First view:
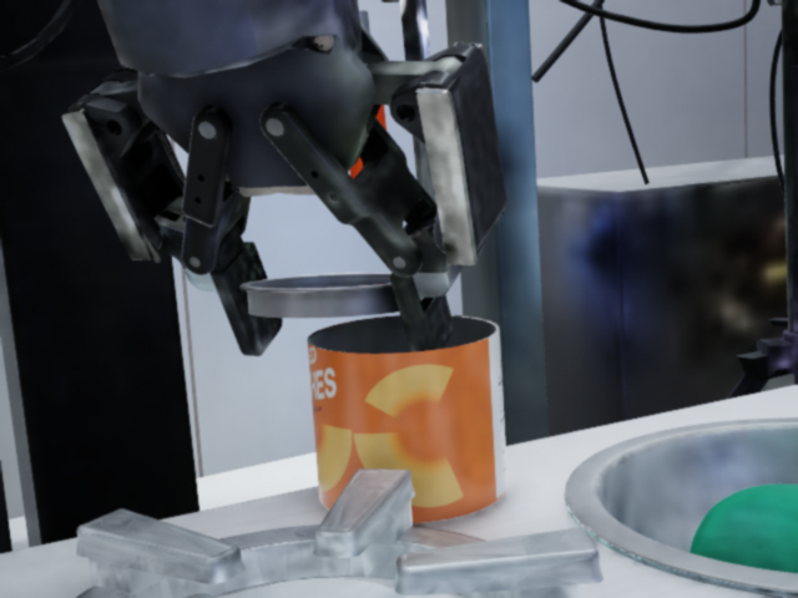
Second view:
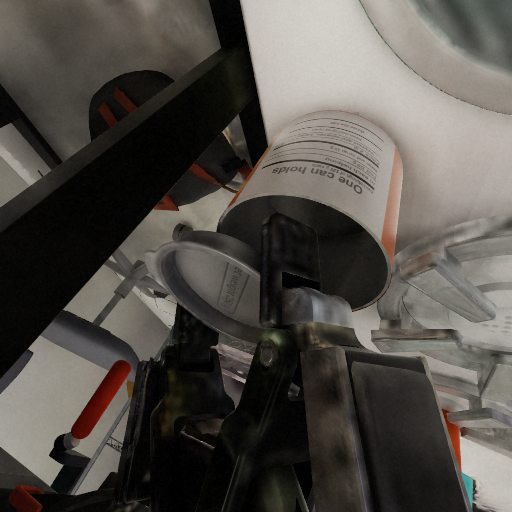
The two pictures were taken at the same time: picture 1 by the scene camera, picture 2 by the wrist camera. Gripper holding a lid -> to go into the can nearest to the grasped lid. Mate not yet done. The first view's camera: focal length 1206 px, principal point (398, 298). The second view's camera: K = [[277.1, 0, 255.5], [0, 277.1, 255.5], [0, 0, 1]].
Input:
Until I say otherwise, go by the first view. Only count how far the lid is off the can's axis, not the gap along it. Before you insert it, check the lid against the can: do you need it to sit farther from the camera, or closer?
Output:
Closer
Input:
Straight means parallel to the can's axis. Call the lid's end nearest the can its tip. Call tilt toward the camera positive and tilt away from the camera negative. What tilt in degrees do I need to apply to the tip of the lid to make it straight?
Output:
-4°
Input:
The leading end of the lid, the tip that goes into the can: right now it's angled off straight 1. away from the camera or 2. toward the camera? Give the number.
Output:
2
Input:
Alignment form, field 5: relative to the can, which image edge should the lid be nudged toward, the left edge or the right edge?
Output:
Right edge
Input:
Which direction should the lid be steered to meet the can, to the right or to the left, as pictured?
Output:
It should be steered to the right.
